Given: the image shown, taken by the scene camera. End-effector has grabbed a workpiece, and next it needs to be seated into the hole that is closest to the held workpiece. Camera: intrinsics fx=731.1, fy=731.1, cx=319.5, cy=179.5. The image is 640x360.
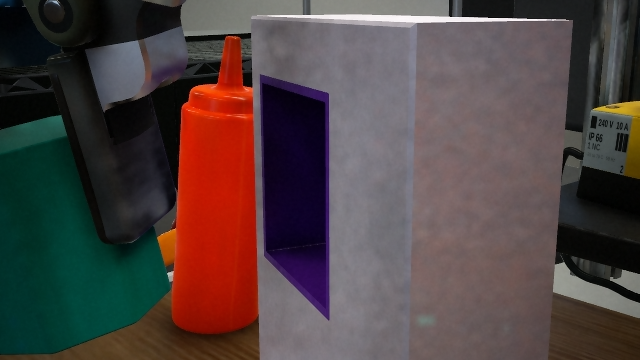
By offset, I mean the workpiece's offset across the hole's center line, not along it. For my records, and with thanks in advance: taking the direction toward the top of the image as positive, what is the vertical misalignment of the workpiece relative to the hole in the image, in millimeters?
+1 mm
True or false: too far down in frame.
False
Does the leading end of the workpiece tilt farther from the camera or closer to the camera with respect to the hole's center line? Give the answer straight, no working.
Farther
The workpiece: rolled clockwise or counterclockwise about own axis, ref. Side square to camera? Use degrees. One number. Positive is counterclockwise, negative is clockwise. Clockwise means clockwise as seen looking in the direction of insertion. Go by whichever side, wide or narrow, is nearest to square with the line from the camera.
-14
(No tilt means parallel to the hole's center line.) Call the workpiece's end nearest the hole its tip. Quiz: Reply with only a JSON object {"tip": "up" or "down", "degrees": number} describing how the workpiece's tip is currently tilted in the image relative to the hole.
{"tip": "up", "degrees": 12}
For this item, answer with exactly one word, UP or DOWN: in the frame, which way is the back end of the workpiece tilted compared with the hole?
DOWN
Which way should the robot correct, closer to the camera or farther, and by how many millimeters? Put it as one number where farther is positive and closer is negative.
-5 mm
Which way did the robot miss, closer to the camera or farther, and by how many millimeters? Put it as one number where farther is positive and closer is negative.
+5 mm
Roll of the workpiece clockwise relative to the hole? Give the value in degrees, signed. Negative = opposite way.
-2
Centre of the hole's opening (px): (291, 187)
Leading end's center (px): (140, 197)
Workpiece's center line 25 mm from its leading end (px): (24, 234)
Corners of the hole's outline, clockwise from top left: (262, 82), (325, 102), (326, 309), (266, 251)
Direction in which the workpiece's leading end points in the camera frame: [0.87, -0.30, 0.40]
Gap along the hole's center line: 3.4 cm
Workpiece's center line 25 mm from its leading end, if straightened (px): (19, 209)
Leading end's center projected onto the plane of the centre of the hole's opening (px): (284, 183)
